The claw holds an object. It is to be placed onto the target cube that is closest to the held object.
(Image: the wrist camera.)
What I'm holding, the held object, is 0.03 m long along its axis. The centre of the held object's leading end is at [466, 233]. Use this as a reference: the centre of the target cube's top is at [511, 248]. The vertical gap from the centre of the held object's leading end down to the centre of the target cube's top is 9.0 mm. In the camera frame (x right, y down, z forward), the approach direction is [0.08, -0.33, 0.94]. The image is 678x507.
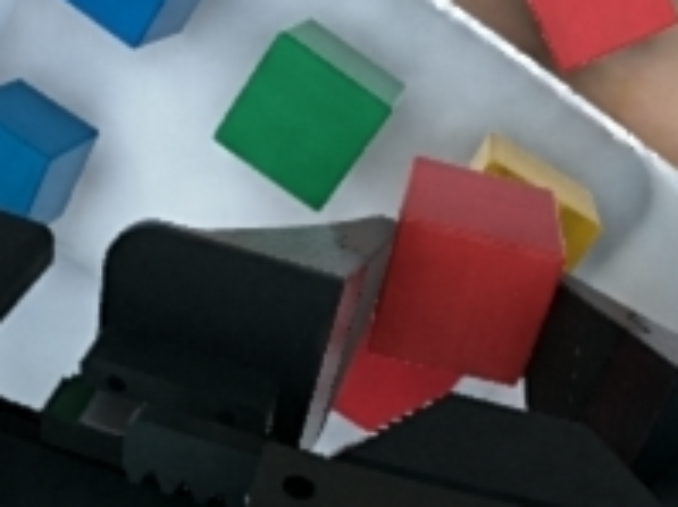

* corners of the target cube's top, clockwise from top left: [490, 158], [605, 229], [530, 331], [419, 267]
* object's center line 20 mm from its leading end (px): [464, 281]
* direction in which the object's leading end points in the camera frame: [0.06, -0.44, 0.90]
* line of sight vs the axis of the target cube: 21°
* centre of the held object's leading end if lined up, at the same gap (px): [512, 263]
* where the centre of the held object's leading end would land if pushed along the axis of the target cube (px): [468, 219]

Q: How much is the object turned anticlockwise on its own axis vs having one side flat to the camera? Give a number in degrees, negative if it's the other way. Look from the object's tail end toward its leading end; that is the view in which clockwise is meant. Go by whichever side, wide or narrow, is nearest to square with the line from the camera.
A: -13

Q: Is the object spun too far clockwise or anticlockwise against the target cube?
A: anticlockwise

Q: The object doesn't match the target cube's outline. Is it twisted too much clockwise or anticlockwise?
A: anticlockwise

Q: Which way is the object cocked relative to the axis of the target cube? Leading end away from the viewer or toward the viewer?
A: toward

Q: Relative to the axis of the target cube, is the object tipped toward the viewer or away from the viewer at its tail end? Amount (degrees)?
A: 7° away

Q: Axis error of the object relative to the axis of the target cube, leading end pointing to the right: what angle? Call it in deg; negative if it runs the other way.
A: -1

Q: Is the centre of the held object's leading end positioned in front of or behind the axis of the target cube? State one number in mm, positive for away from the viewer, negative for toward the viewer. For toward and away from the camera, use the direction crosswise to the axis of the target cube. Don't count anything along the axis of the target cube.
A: -7

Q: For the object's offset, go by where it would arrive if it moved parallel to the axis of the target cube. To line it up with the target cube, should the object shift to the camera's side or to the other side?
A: the other side

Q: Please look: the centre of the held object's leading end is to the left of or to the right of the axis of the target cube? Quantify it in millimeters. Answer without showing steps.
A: 10 mm left

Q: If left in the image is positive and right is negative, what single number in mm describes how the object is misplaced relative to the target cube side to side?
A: +10 mm
